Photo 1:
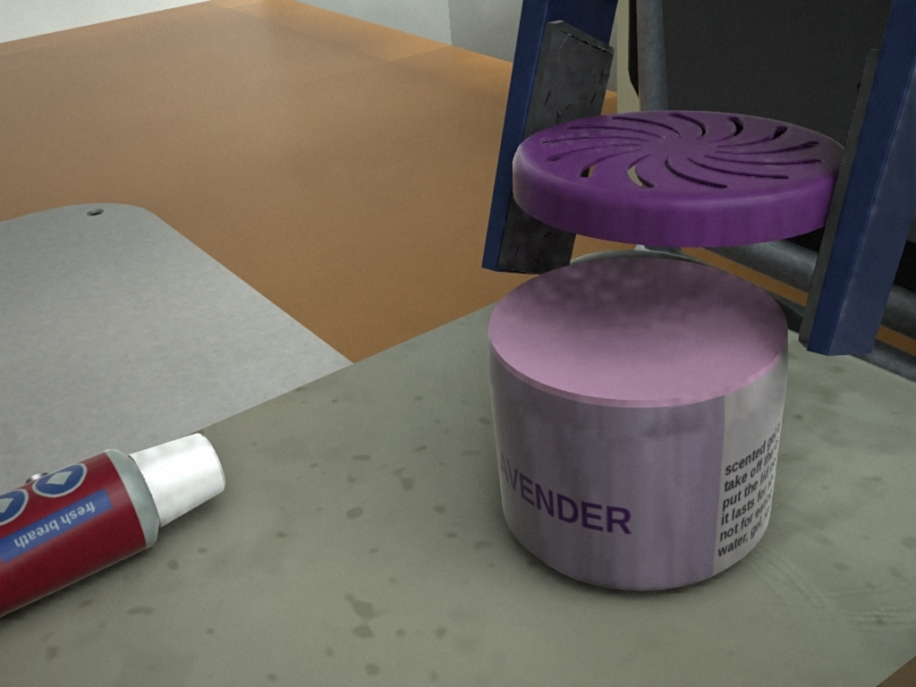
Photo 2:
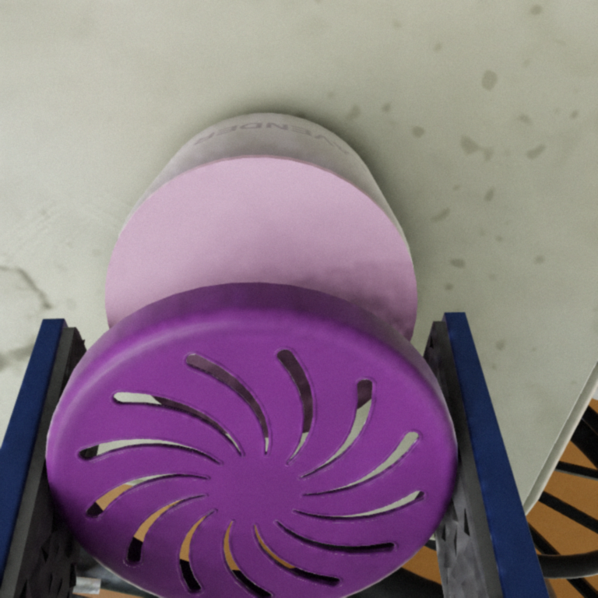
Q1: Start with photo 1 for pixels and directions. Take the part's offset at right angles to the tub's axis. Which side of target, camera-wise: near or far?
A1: Far.
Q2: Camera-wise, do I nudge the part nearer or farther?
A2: nearer
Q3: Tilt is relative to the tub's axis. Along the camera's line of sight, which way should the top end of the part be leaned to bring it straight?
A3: Toward the camera
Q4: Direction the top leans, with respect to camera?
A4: Away from the camera.
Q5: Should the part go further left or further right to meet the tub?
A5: left
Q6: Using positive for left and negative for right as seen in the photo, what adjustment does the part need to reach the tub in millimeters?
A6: +7 mm
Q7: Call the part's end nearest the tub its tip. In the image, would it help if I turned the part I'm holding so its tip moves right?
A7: Yes
